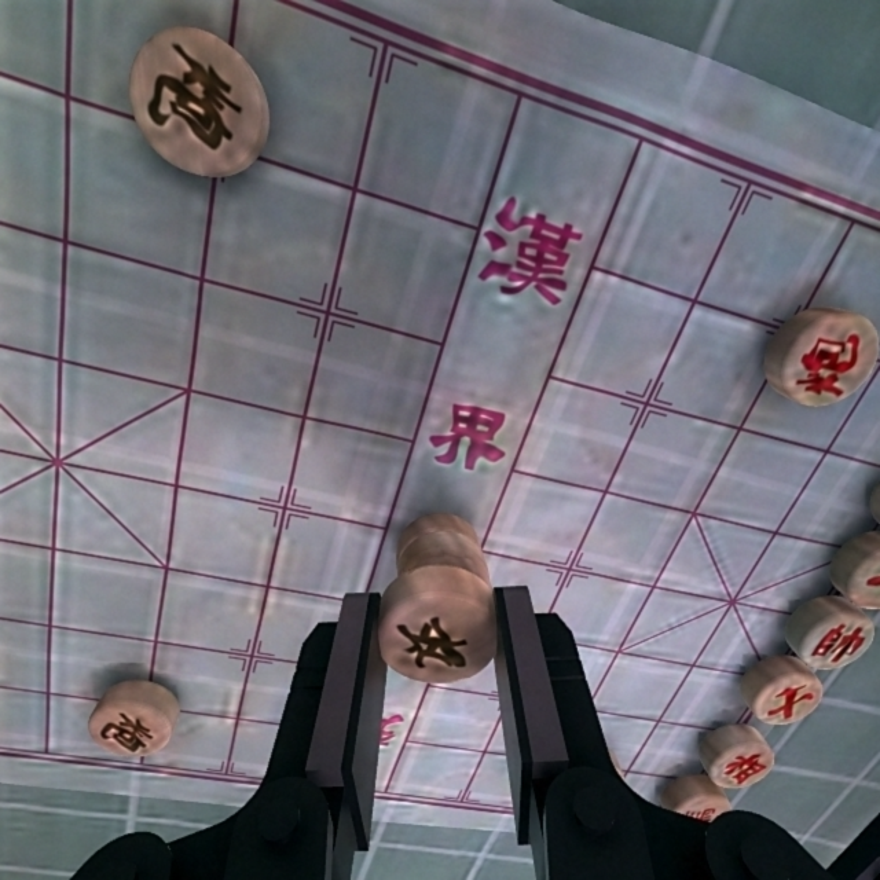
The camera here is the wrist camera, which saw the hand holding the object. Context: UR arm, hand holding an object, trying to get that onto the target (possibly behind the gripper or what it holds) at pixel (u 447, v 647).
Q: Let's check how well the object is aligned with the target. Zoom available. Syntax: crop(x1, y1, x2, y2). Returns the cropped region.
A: crop(260, 400, 580, 720)
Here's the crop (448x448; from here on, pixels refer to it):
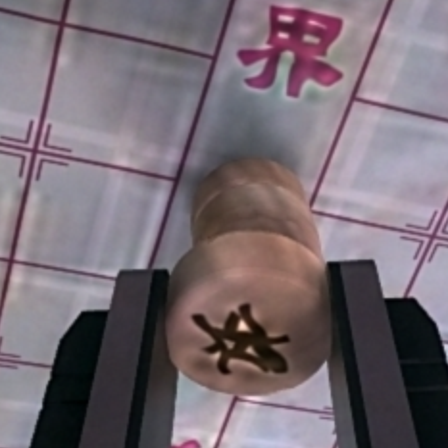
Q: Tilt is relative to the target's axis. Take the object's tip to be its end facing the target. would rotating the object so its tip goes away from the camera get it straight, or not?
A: yes
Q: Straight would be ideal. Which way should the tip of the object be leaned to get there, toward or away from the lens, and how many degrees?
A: Away from the lens, 4°
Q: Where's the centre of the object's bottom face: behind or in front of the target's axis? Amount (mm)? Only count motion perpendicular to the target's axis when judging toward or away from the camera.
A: In front, 16 mm
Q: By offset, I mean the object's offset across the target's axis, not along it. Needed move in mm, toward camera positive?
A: -16 mm
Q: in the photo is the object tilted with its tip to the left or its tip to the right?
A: right
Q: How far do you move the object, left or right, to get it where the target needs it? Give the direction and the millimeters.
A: 1 mm right
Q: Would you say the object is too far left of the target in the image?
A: Yes
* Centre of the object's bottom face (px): (248, 288)
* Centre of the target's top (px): (261, 345)
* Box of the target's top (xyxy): [187, 286, 335, 399]
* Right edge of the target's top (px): (336, 336)
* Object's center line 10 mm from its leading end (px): (249, 341)
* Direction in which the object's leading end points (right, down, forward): [-0.01, -0.47, 0.88]
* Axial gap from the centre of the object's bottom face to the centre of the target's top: 4 mm
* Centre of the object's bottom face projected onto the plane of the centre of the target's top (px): (246, 271)
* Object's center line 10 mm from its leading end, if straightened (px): (253, 337)
